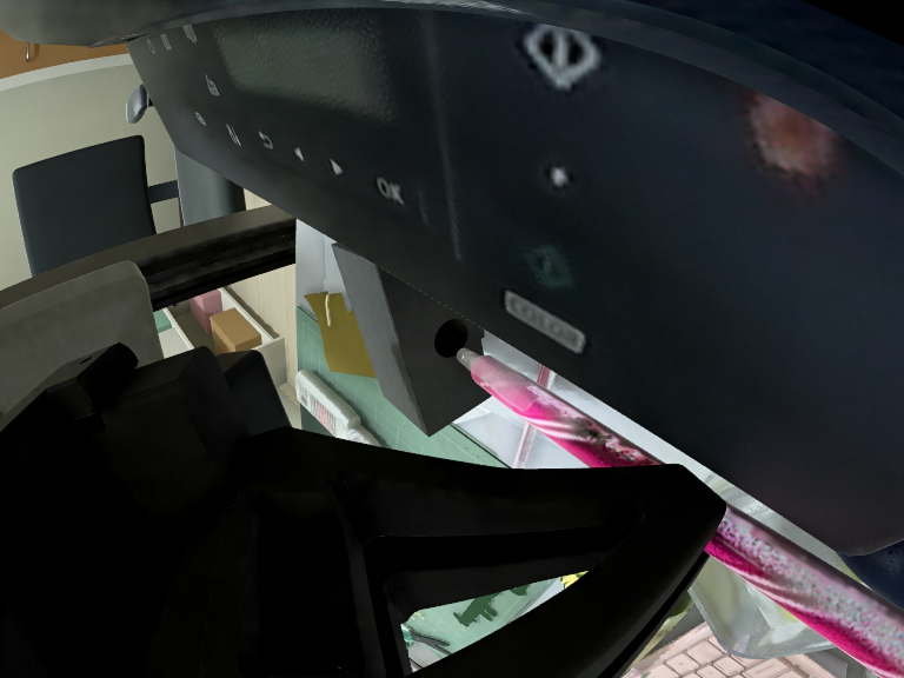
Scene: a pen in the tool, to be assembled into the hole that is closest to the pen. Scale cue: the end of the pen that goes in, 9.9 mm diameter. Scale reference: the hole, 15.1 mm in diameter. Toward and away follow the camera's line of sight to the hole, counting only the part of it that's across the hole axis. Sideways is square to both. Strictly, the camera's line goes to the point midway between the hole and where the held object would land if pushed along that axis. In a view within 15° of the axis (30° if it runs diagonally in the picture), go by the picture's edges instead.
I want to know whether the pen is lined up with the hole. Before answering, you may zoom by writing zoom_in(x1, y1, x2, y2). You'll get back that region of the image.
zoom_in(380, 250, 560, 430)
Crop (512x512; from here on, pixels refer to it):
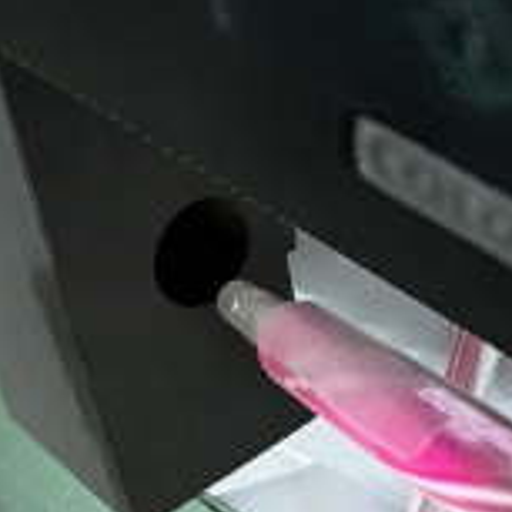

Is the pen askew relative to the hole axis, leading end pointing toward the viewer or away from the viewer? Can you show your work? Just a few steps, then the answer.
If it were straight, the pen would be seen about 44° from end-on
It's seen about 33° from end-on
Its rear end leans 44 - 33 = 11° toward the viewer, so its leading end points away from the viewer
Answer: Away

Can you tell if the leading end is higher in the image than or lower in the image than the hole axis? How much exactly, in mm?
Lower, 3.0 mm

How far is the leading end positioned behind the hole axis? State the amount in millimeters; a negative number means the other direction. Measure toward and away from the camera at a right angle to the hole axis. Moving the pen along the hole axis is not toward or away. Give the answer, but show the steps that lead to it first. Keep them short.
Leading end at x=236, y=300, hole at x=203, y=253
Gap along the axis ≈ 12.7 mm
Pushed straight in, it lands at x=177, y=265
Its miss has a component of 16.2 px toward the viewer
Scale that way ≈ 5.81 px/mm
Offset = 16.2 / 5.81 = 2.8 mm
Answer: -2.8

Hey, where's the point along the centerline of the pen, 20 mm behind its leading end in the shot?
x=319, y=356

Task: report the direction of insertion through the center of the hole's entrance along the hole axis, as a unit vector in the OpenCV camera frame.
[-0.58, -0.33, 0.75]

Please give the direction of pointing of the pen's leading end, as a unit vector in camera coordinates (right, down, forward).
[-0.42, -0.27, 0.87]
